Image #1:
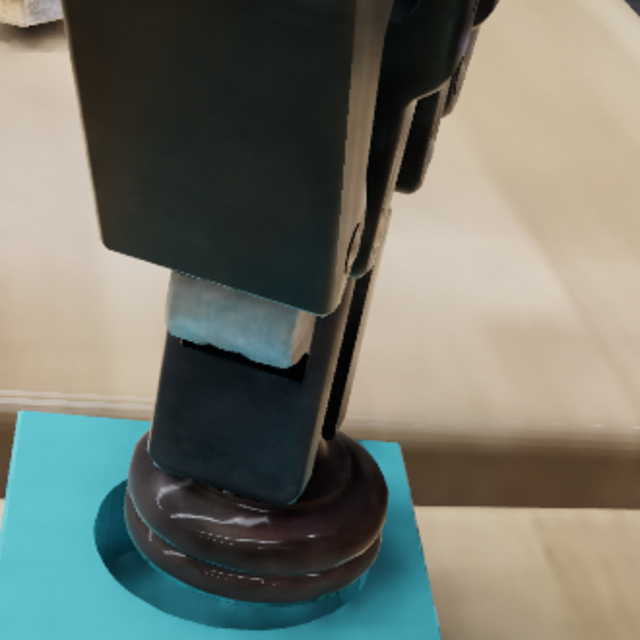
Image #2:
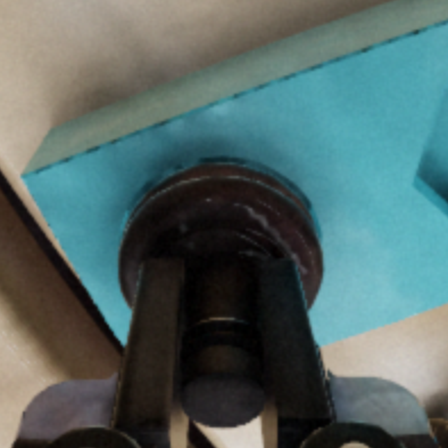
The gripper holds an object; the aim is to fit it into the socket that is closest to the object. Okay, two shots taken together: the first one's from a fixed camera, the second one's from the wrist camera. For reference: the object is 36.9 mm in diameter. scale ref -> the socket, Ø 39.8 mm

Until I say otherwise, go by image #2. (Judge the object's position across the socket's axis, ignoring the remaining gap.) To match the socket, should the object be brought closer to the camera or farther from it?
Farther
